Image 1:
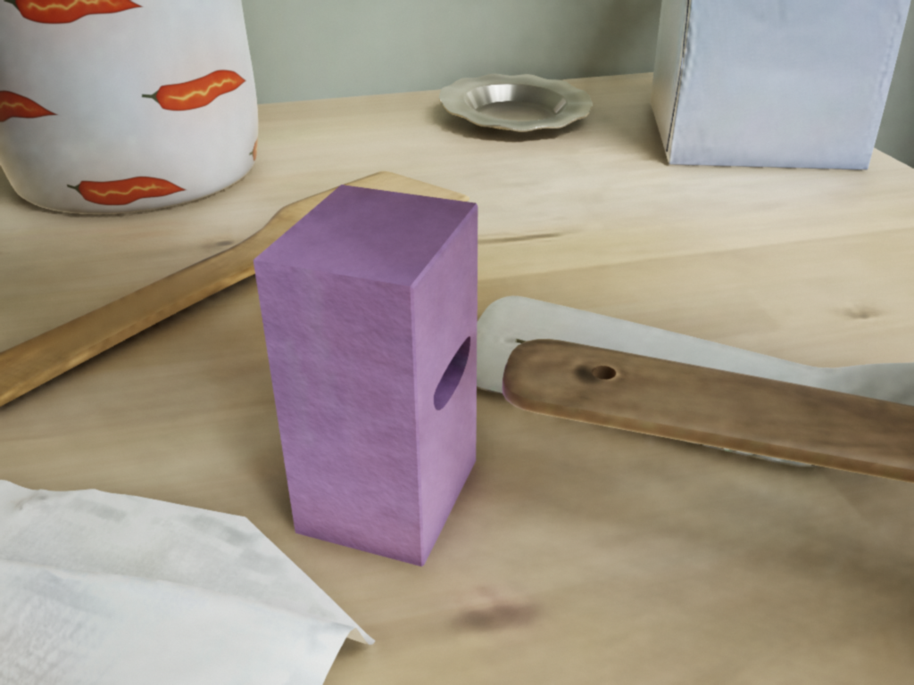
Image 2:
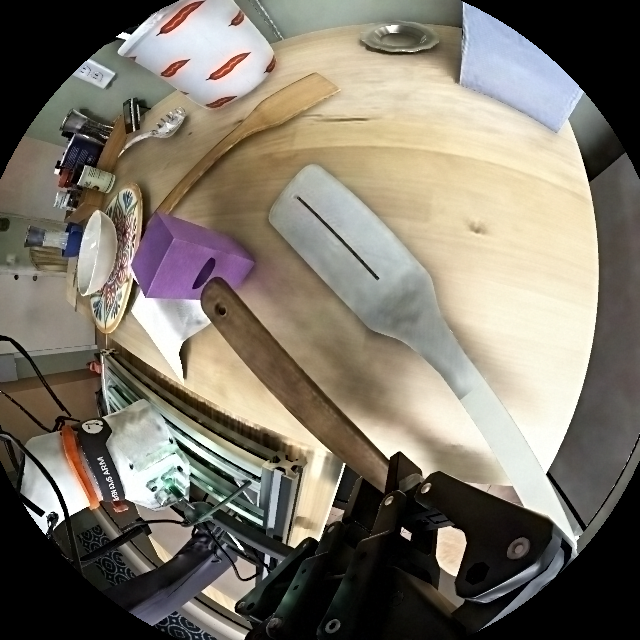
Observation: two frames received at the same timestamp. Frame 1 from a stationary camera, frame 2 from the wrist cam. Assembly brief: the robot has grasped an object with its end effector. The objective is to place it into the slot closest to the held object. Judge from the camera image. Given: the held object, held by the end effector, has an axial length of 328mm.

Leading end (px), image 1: (508, 371)
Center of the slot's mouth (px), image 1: (452, 376)
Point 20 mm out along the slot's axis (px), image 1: (525, 390)
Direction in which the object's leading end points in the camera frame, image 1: [-0.95, -0.17, 0.27]
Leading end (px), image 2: (209, 287)
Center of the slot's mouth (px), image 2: (204, 274)
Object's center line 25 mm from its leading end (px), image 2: (228, 311)
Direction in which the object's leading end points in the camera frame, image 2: [-0.69, -0.68, 0.22]
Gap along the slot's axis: 15.3 mm
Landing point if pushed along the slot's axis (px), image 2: (199, 274)
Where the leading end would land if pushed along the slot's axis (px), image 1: (452, 360)

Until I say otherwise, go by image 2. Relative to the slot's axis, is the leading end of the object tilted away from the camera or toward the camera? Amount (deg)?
0°

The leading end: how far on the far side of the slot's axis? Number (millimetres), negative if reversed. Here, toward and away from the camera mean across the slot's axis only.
-4.2

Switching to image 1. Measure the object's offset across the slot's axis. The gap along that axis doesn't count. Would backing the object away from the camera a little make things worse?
No

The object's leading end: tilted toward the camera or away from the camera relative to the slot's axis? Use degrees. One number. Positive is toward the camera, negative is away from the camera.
1
